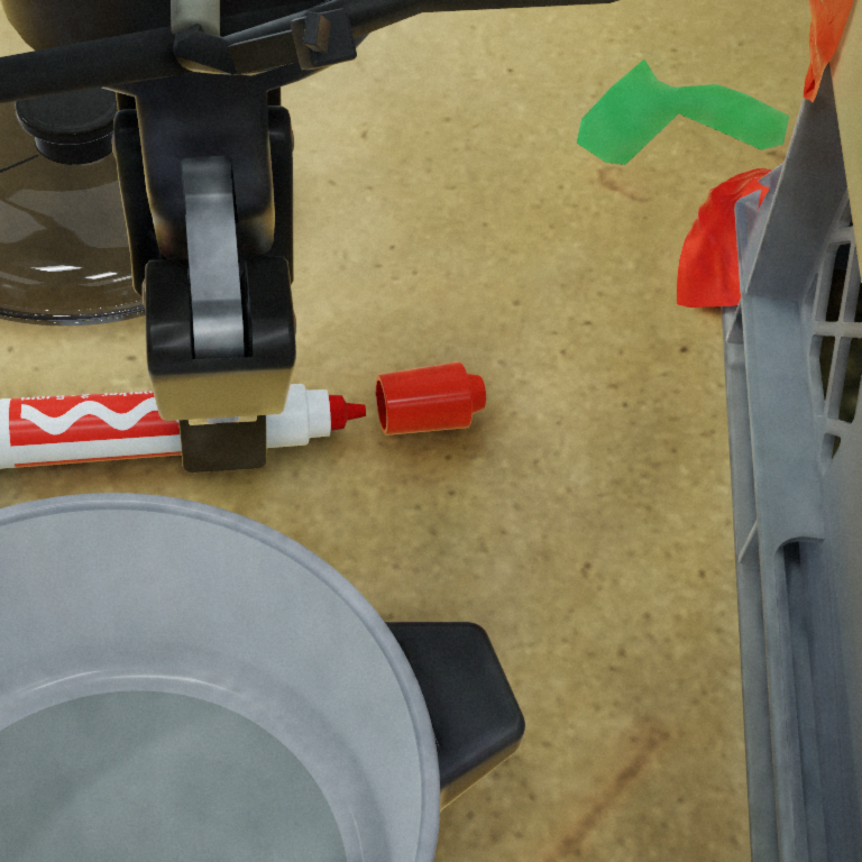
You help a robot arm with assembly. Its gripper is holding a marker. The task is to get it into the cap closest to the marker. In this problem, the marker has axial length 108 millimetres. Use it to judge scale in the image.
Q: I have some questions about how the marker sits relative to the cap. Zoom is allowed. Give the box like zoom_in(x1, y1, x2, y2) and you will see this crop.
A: zoom_in(270, 330, 420, 480)
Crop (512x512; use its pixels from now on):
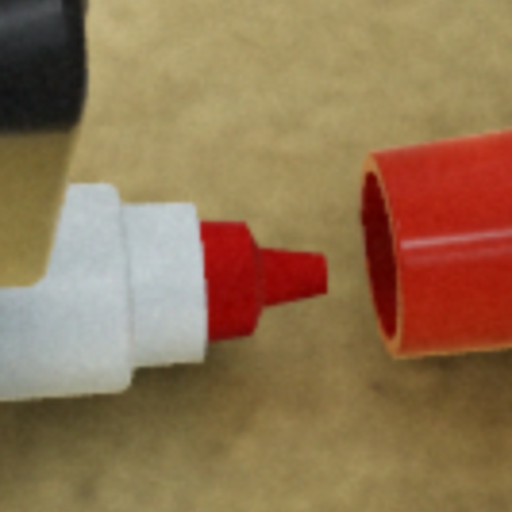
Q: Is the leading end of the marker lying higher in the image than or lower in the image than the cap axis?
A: Lower
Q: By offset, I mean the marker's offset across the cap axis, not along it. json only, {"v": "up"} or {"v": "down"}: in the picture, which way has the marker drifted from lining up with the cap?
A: {"v": "down"}
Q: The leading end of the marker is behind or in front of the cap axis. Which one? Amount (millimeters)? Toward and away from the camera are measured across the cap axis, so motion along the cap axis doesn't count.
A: Behind, 1.5 mm
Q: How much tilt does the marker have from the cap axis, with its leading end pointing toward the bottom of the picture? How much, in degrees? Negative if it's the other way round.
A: +4
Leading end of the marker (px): (324, 273)
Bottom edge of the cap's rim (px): (391, 340)
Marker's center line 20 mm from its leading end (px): (67, 290)
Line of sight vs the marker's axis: 83°
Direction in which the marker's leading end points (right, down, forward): [0.98, -0.07, 0.17]
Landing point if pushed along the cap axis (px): (378, 267)
